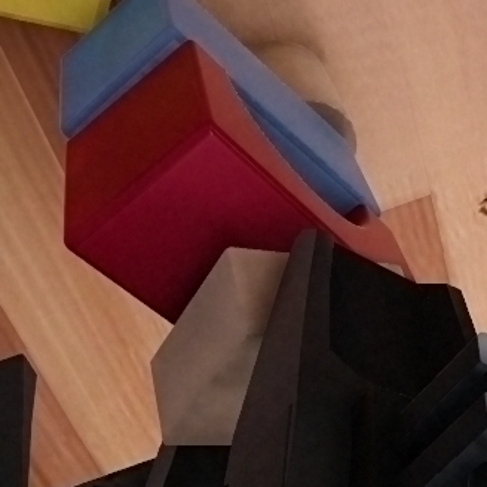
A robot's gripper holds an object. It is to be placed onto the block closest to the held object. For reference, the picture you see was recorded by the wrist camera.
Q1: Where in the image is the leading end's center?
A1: (274, 312)
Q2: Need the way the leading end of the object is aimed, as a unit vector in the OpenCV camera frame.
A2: [-0.26, -0.70, 0.67]
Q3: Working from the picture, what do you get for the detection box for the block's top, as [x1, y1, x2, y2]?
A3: [59, 122, 442, 428]
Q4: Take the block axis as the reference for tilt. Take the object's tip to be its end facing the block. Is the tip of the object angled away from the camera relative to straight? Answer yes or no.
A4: no
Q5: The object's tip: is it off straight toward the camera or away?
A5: Toward, by 15.4°.
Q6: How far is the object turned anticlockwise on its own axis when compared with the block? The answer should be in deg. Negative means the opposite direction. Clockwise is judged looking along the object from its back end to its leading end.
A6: 27.2
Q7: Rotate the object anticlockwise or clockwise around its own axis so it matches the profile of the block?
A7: Clockwise
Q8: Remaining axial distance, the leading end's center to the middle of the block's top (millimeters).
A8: 6.0 mm
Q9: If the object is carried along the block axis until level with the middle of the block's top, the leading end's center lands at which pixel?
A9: (267, 286)
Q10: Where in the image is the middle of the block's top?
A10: (268, 294)
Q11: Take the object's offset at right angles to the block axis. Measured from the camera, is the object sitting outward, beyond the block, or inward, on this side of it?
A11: Inward
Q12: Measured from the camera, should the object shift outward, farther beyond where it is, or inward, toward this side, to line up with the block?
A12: Outward
